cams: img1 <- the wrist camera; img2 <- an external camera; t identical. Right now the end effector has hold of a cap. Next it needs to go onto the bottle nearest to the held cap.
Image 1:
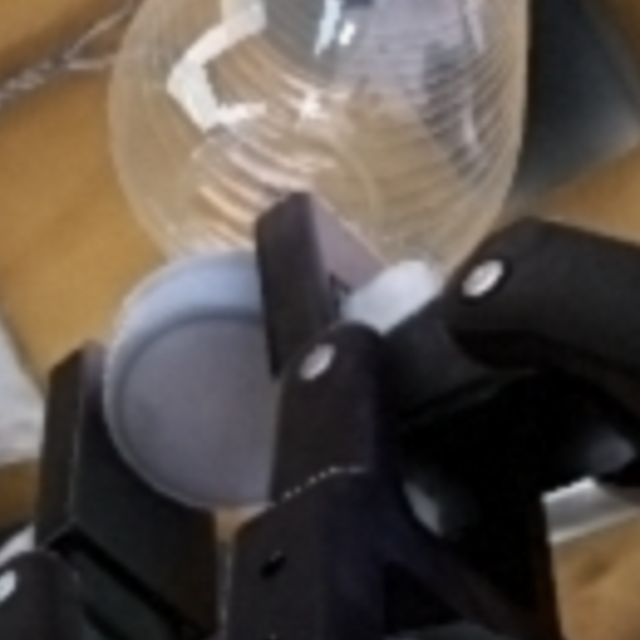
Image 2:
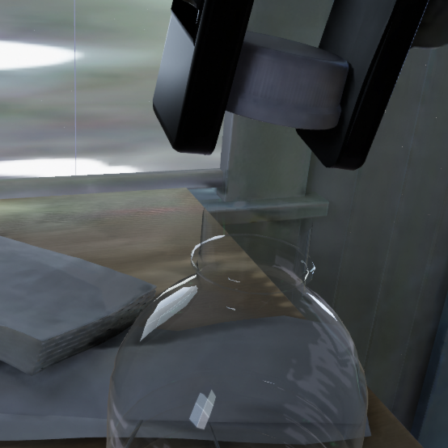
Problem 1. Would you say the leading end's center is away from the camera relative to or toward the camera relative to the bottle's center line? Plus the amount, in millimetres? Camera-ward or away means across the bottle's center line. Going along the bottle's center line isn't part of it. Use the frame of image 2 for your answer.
2.0 mm toward

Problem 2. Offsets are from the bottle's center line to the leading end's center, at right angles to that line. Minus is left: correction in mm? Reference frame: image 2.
0.8 mm

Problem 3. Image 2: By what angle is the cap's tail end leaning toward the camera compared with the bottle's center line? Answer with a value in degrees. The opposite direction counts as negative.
-2
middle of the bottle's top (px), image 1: (278, 220)
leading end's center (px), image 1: (233, 362)
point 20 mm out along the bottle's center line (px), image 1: (254, 290)
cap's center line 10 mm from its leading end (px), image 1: (228, 402)
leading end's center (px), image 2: (266, 106)
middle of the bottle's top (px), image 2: (253, 257)
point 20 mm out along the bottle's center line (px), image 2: (263, 171)
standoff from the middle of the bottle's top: 33.9 mm
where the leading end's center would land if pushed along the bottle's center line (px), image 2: (249, 260)
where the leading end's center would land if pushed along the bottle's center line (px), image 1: (276, 234)

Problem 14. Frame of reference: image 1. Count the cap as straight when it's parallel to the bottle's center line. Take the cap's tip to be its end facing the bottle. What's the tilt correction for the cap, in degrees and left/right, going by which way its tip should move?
5° right

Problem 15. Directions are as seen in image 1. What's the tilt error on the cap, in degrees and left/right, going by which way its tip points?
5° left
